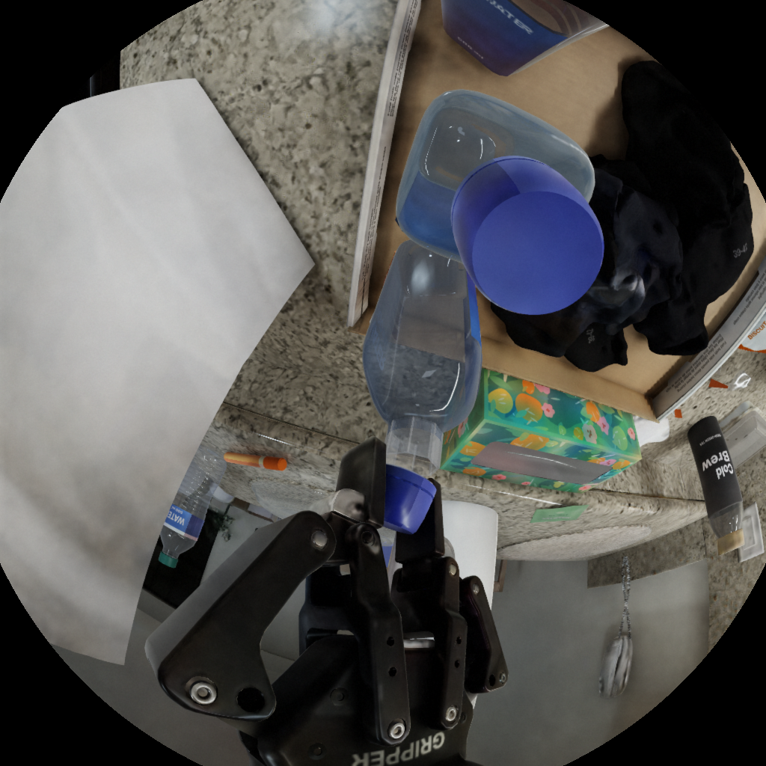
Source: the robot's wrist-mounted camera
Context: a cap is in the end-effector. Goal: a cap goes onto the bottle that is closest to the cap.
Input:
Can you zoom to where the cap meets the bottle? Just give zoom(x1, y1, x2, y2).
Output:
zoom(330, 440, 450, 560)
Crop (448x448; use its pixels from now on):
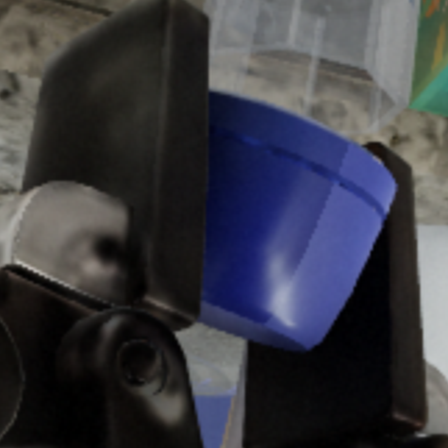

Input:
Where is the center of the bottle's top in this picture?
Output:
(296, 94)

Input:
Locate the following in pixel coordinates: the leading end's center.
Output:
(267, 140)

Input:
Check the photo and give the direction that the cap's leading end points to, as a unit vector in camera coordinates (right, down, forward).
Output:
[0.37, -0.78, 0.52]

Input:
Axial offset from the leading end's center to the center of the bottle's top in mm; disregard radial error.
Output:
5.8 mm

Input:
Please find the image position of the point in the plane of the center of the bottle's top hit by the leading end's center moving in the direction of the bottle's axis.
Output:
(276, 95)

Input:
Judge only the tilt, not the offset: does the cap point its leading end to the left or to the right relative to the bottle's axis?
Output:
right

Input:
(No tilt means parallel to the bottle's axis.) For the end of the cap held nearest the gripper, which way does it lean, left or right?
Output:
left

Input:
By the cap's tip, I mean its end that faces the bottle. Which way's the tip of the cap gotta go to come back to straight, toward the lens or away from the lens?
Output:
Away

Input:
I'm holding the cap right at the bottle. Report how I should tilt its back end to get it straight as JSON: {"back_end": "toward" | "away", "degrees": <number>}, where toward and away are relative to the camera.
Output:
{"back_end": "toward", "degrees": 6}

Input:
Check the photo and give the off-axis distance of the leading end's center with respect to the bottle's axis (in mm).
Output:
2.8 mm
